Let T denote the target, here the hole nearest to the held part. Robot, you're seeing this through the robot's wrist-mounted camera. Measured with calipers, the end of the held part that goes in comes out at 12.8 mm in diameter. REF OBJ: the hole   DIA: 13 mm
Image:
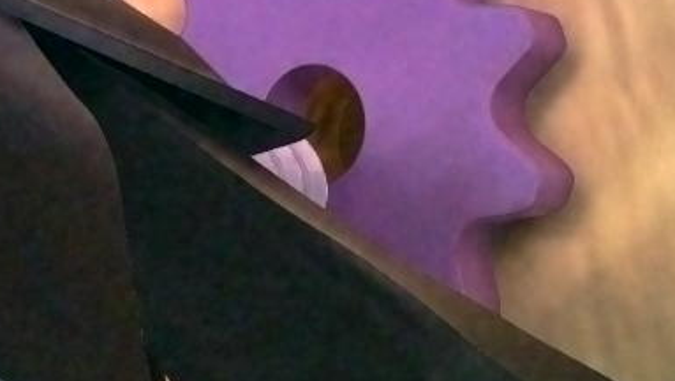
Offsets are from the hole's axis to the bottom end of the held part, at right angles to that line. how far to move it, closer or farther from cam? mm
farther, 1.6 mm

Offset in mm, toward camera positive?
1.6 mm

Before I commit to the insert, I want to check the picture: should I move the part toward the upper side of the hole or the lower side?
Move it toward the upper side in the picture.

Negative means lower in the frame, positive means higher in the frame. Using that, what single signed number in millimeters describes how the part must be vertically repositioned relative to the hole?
+6.5 mm

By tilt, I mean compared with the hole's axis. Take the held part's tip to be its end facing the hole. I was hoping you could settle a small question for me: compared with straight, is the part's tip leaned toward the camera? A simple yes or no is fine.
Yes
